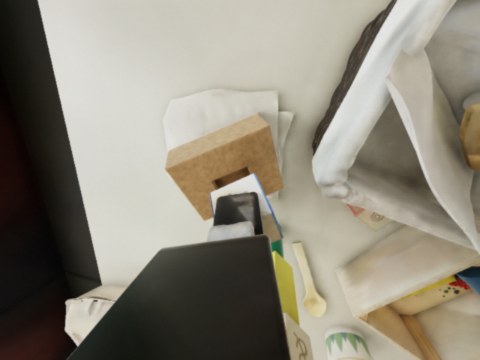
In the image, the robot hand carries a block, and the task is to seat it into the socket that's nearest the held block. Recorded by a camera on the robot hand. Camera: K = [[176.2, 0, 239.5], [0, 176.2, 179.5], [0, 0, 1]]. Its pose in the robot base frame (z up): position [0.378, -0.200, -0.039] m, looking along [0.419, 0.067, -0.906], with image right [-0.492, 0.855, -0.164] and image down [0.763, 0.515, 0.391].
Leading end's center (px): (239, 197)
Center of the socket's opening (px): (236, 187)
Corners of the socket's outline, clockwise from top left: (211, 181), (248, 166), (257, 193), (225, 206)
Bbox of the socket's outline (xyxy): [211, 166, 257, 206]
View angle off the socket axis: 40.1 degrees
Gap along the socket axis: 2.92 cm
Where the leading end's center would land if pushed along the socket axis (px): (231, 172)
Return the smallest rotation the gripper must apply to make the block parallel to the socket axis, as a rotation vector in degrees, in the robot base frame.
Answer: [4, -4, 2]
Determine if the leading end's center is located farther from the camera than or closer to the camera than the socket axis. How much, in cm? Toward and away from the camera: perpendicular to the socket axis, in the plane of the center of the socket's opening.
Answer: Closer, 1.59 cm
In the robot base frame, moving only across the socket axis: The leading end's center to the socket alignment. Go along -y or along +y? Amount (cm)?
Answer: +y, 0.97 cm
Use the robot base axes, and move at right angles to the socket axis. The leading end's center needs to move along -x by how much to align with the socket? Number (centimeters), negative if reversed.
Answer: -1.17
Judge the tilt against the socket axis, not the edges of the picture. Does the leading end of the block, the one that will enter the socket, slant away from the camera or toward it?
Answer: toward
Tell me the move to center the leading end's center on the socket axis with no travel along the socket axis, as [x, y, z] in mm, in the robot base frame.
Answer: [11.7, 9.7, -4.7]
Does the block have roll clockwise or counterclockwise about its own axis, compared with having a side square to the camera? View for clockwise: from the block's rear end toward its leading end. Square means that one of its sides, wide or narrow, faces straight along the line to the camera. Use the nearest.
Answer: Counterclockwise
